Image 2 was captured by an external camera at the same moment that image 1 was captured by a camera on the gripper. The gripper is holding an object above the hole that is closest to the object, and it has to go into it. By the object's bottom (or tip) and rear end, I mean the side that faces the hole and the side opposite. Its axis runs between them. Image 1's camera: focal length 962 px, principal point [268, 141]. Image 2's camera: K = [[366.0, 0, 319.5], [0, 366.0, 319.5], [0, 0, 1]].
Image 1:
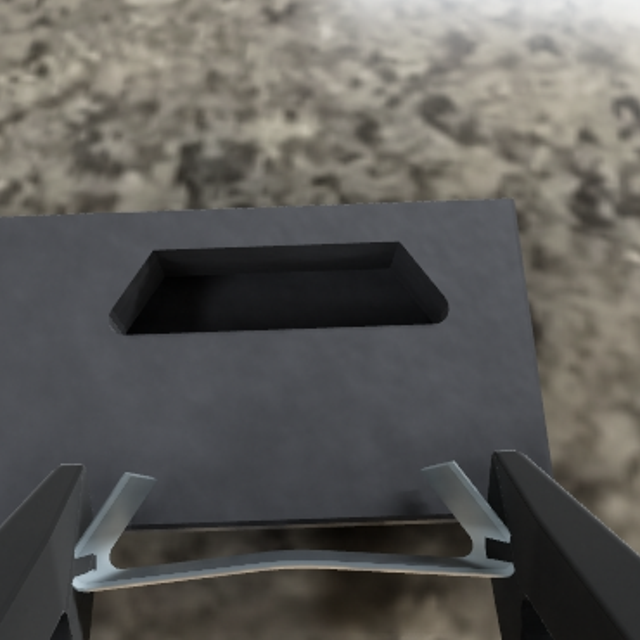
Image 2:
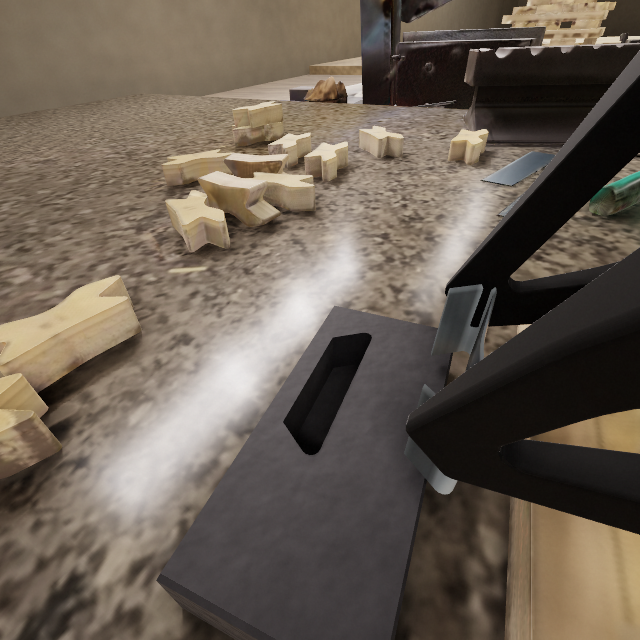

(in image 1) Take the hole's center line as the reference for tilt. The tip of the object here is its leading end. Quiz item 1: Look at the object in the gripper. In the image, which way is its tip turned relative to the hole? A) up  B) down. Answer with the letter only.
A

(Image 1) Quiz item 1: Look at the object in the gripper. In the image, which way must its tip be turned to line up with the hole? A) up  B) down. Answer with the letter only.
B

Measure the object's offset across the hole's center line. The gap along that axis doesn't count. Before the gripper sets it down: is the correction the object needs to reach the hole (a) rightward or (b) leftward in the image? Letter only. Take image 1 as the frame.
b

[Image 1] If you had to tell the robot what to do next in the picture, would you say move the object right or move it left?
I'd say move it left.

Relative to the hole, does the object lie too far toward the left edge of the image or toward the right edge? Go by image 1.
It lies too far toward the right edge.

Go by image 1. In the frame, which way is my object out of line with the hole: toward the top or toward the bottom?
bottom
